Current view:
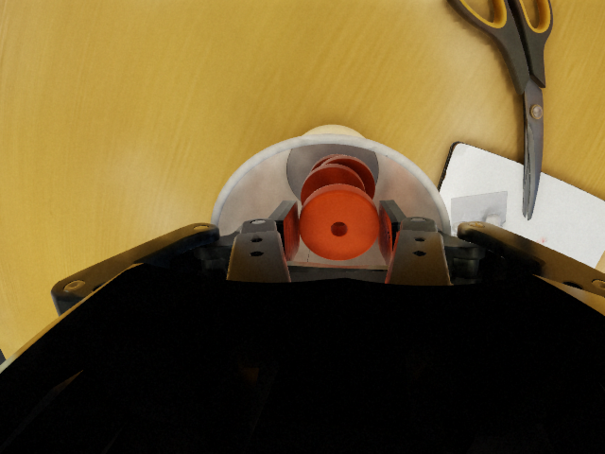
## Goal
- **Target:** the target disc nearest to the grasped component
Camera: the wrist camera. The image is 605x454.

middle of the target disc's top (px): [333, 199]
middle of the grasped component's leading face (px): [339, 218]
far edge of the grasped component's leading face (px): [338, 250]
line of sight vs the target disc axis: 23 deg
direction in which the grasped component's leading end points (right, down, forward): [0.09, -0.52, 0.85]
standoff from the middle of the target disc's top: 27.7 mm
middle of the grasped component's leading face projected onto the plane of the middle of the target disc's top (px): [338, 196]
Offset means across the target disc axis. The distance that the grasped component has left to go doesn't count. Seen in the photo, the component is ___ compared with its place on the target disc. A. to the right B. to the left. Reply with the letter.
A
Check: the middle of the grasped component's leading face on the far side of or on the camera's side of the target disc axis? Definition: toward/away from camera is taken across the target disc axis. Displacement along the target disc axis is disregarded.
camera's side
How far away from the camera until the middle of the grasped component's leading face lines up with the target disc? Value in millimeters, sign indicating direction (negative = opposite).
2.0
